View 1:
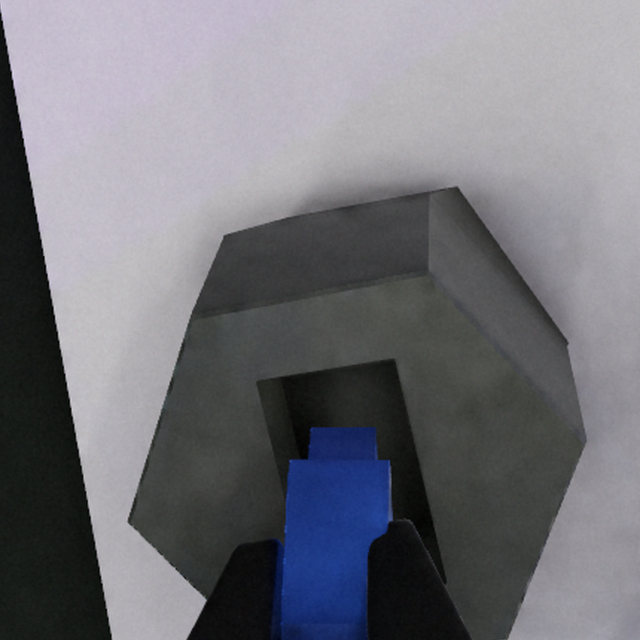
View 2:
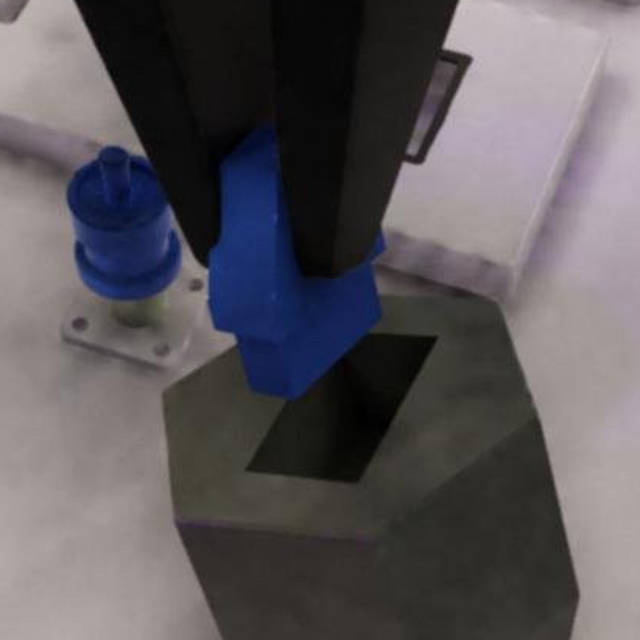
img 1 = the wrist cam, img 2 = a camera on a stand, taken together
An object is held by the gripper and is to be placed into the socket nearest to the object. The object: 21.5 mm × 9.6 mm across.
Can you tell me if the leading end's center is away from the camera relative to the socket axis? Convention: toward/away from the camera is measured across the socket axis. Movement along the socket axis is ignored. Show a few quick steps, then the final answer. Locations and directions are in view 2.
View 2: leading end at (317, 353), socket at (342, 402)
View 1: leading end at (347, 507), socket at (353, 484)
Let g be the gap along the axis, d the offset away from view 2's camera, and s the offset to the right in view 2
s ≈ -1.0 mm
In view 2 it looks 6.3 mm out along the axis: 0.8 g + 0.6 d = 6.3
In view 1 it looks -0.3 mm across the axis (right is positive): 0.78 d - 0.63 s = -0.3
Solving: g = 8.8 mm, d = -1.2 mm
Answer: No
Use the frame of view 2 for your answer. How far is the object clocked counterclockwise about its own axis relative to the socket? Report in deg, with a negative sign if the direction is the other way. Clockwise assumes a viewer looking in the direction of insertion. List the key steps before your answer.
Across its leading end, its midline runs from (294, 349) to (340, 357)
Matched to the socket, that would run from (292, 351) to (343, 355)
So it's rolled about 10° clockwise
Answer: -10
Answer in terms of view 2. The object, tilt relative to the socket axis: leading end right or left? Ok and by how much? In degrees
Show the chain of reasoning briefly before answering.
Leading end at (317, 353)
20 mm back along its center line: (280, 200)
If it were straight, that would be at (271, 209)
The difference has a component of 11.0 px right
At about 9.17 px/mm, that's 11.0 / 9.17 = 1.2 mm
Its rear end leans asin(1.2 / 20) = 3° that way, so its leading end points left
Answer: Left, 3 degrees
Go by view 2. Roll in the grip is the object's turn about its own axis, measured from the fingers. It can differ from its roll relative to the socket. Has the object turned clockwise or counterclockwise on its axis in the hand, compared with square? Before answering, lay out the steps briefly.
Across its leading end, its midline runs from (294, 349) to (340, 357)
Square in the fingers, that would run from (292, 351) to (343, 355)
So it's rolled about 9° clockwise
Answer: Clockwise
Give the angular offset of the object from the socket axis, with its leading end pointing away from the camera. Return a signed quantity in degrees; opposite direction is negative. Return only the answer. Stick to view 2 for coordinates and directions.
-5
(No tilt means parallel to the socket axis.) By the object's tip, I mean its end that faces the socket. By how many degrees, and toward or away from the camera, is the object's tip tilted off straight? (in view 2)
5 degrees, toward the camera.
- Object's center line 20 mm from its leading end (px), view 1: (339, 625)
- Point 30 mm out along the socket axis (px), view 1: (336, 629)
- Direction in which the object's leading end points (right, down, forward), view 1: [0.04, -0.40, 0.92]
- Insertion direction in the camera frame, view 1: [0.05, -0.30, 0.95]
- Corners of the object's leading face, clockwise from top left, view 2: (248, 391), (338, 308), (383, 316), (295, 401)
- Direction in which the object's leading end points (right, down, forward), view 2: [0.14, 0.80, 0.58]
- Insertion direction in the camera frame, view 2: [0.18, 0.74, 0.65]
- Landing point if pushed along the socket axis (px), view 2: (336, 411)
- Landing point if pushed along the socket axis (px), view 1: (351, 470)
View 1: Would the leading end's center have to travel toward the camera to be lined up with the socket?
No
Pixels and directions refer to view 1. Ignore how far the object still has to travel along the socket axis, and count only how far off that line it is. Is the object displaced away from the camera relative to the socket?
No
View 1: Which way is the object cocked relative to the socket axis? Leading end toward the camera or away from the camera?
Toward
